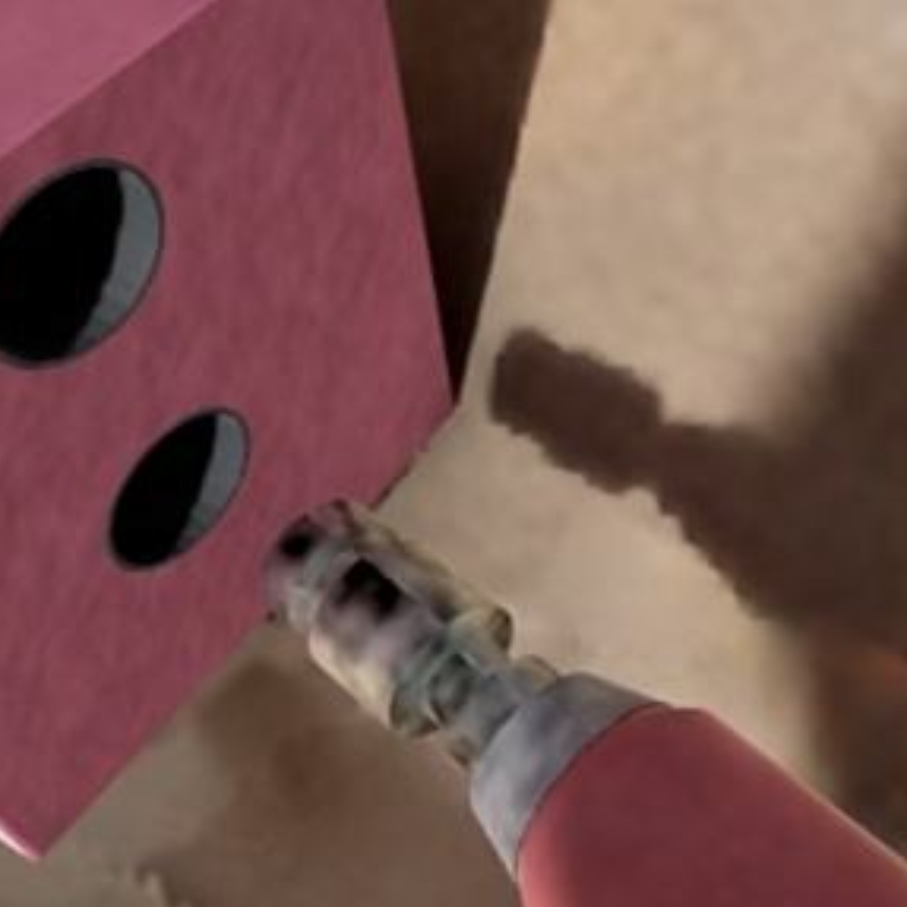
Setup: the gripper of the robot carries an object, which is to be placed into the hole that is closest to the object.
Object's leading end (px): (311, 551)
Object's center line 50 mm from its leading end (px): (627, 820)
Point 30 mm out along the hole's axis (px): (393, 618)
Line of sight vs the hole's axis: 59°
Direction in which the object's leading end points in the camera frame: [-0.77, -0.51, 0.38]
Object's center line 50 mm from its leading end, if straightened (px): (685, 776)

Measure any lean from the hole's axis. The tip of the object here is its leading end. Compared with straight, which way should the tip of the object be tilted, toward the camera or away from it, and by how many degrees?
Toward the camera, 10°
